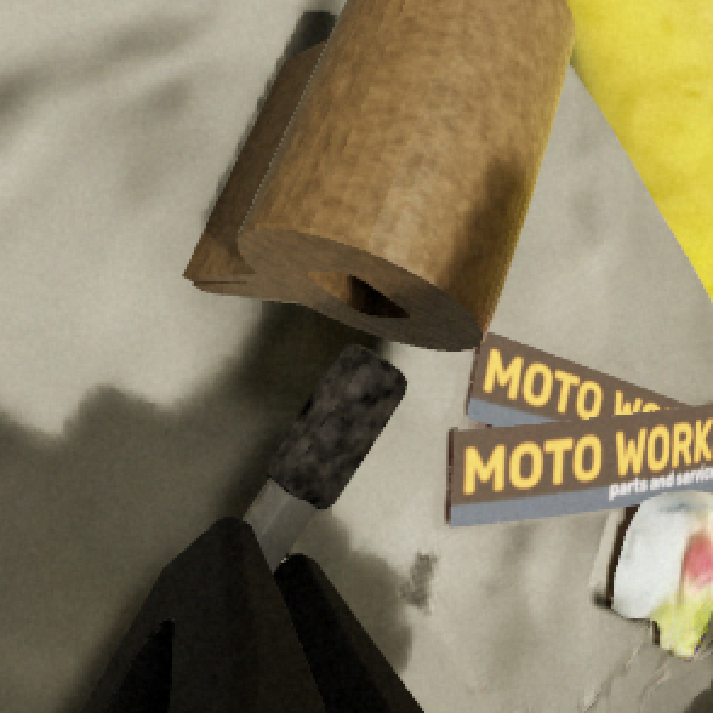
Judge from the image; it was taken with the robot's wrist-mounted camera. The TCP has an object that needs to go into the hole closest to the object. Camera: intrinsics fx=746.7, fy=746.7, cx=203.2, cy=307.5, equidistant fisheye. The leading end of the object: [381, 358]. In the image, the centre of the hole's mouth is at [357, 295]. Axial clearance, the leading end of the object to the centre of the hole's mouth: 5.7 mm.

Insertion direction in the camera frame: [0.41, -0.89, 0.18]
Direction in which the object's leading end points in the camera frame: [0.55, -0.84, 0.05]
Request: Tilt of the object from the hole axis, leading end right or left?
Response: Right
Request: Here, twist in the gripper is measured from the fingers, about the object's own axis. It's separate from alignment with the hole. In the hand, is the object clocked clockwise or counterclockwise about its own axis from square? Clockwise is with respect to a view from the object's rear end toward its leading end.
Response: Clockwise
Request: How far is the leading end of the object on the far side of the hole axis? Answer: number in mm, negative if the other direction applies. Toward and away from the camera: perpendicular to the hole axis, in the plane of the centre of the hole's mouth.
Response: 2.2
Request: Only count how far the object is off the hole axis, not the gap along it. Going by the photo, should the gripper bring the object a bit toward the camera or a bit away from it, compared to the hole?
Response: A bit toward the camera, 2.2 mm.
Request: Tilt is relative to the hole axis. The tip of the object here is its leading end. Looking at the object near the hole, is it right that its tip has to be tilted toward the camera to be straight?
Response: No
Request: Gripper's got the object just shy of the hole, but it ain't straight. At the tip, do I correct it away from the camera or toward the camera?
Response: Away
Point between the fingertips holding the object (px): [240, 563]
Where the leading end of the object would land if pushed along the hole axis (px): [397, 316]
